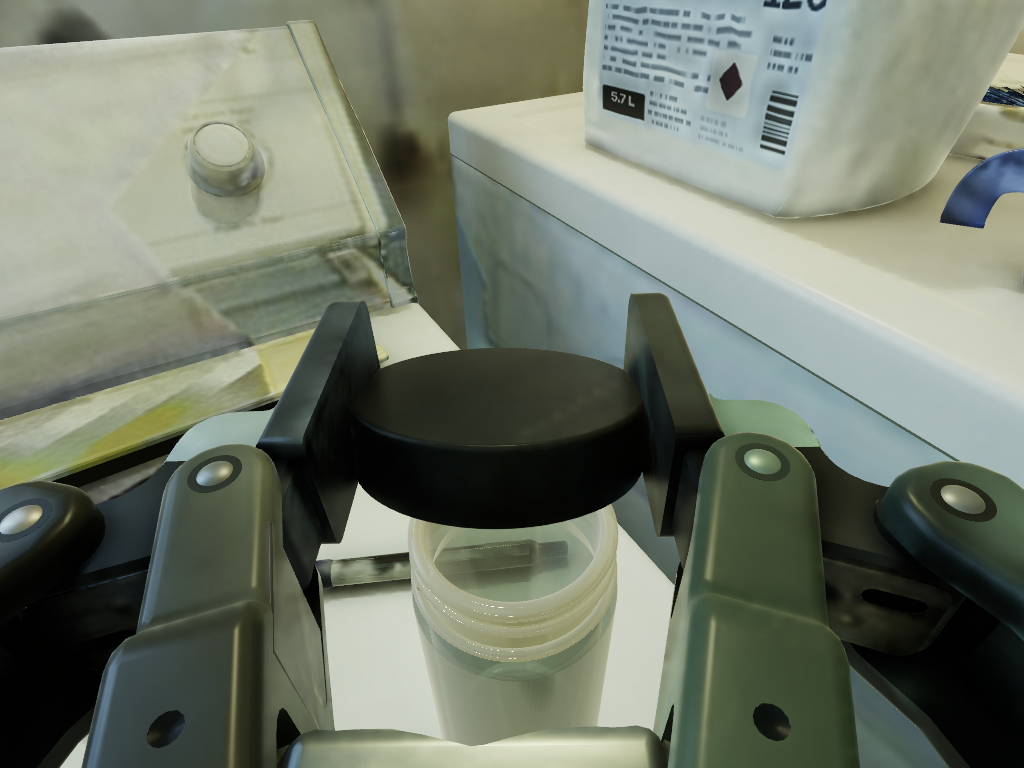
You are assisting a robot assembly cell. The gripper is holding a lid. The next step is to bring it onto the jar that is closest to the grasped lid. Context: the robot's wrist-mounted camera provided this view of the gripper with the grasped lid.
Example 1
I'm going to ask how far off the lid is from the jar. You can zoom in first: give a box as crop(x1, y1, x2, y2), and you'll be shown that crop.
crop(240, 290, 690, 740)
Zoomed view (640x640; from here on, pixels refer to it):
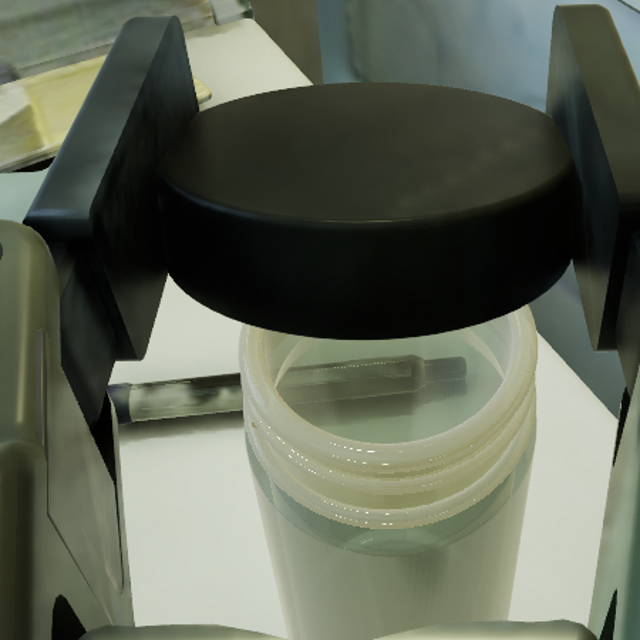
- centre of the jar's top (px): (387, 326)
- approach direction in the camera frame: [0.03, 0.79, 0.61]
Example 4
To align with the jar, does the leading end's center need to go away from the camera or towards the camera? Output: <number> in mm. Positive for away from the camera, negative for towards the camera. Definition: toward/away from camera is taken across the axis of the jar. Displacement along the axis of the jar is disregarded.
2.6
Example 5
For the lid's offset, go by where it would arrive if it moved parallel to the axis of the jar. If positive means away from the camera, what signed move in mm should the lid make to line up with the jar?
+2.6 mm
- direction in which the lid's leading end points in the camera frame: [0.01, 0.94, 0.33]
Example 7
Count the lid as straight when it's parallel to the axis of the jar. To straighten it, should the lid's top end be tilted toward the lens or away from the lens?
Toward the lens, 18 degrees.
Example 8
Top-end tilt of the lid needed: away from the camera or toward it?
The top end needs tilting 18° toward the camera.
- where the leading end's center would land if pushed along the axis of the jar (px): (374, 341)
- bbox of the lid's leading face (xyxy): [163, 160, 572, 342]
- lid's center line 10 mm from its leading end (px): (366, 158)
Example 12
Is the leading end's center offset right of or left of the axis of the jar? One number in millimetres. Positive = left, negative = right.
2.0
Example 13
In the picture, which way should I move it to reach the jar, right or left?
right
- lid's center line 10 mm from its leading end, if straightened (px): (364, 171)
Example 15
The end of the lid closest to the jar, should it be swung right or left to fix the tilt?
It should be swung right.
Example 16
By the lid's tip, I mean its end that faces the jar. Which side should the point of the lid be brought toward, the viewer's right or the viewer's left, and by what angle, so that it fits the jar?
The viewer's right, 2°
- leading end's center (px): (368, 231)
